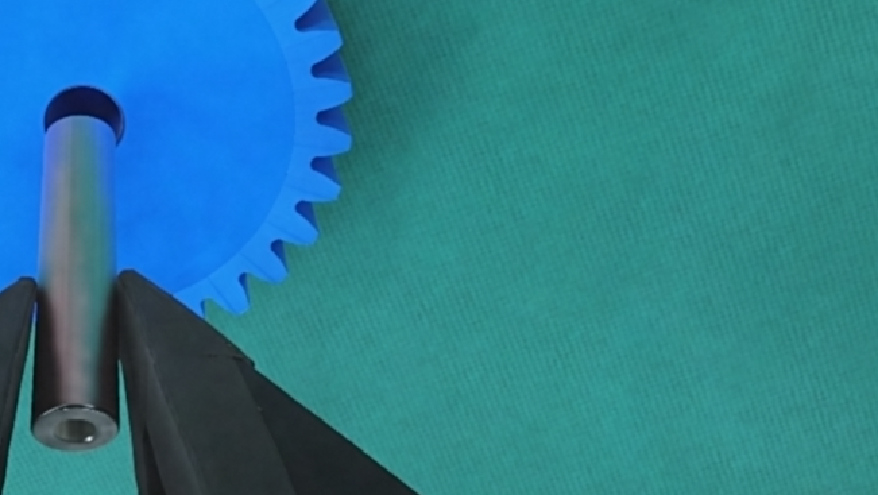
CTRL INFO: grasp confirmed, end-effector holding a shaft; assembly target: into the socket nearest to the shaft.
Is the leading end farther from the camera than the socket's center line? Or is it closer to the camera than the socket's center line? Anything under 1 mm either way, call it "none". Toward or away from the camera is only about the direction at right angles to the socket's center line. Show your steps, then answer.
Leading end at (80, 138), socket at (84, 123)
Gap along the axis ≈ 12.9 mm
Pushed straight in, it lands at (86, 111)
Its miss has a component of 11.9 px closer to the camera
Scale that way ≈ 5.13 px/mm
Offset = 11.9 / 5.13 = 2.3 mm
So: Closer

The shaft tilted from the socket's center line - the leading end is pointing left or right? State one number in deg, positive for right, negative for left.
-9

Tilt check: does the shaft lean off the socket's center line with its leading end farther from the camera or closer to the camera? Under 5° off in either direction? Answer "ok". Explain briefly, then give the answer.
If it were straight, the shaft would be seen about 23° from end-on
It's seen about 47° from end-on
Its tail end leans 47 - 23 = 24° farther from the camera, so its leading end points closer to the camera
So: Closer
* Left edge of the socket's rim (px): (46, 114)
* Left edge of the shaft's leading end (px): (44, 134)
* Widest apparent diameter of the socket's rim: 76 px
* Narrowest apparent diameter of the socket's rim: 71 px
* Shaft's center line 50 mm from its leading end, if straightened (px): (43, 289)
